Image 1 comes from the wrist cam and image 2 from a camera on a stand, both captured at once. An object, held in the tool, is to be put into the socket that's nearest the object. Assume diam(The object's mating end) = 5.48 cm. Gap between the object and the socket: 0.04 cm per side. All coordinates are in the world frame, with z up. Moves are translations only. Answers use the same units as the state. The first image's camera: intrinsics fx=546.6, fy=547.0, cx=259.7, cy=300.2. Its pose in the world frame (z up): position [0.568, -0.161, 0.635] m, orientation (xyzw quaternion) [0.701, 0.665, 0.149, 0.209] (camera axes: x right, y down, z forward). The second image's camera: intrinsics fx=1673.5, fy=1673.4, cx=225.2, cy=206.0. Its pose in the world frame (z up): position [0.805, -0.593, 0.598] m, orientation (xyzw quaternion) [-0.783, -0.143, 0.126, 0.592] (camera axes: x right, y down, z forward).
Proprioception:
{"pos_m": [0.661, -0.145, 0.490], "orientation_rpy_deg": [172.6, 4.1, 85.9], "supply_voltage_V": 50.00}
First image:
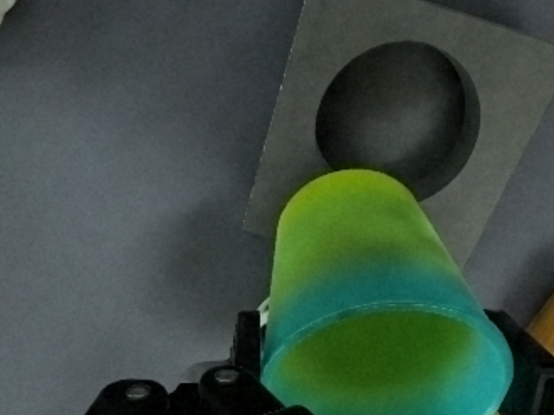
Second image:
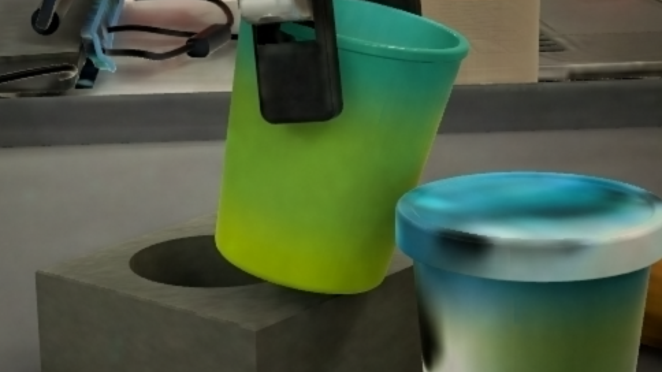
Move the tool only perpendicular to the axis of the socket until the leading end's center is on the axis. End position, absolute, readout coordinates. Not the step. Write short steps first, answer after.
Now at [0.661, -0.145, 0.490]
Move by [-0.033, 0.017, 0.000]
x: 0.661 - 0.033 = 0.628
y: -0.145 + 0.017 = -0.128
z: 0.490 + 0.000 = 0.490
Answer: [0.628, -0.128, 0.490]
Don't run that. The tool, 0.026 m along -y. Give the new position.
[0.661, -0.171, 0.490]
